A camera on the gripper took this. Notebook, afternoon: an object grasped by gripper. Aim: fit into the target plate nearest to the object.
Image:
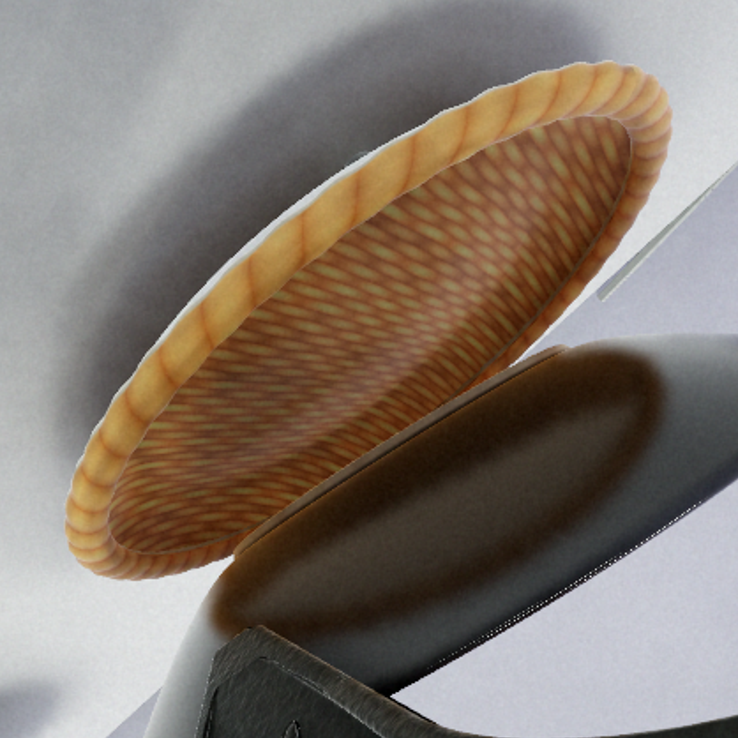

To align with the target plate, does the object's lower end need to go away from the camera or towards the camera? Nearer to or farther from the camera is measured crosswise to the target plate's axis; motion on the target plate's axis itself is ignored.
towards
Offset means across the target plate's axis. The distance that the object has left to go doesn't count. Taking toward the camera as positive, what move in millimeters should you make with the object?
9 mm
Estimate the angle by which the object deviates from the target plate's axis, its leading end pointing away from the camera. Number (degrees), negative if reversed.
-8
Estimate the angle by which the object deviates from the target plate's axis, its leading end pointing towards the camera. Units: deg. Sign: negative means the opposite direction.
8
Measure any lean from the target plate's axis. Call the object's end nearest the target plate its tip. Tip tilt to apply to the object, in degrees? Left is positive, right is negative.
+5°
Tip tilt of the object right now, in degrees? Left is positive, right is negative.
-5°
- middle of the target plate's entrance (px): (384, 385)
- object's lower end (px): (394, 452)
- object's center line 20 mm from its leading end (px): (433, 514)
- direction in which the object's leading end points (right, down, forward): [-0.53, -0.85, 0.05]
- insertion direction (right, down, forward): [-0.57, -0.79, 0.21]
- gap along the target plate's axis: 14 mm
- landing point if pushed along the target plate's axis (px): (365, 412)
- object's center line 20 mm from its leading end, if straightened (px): (438, 510)
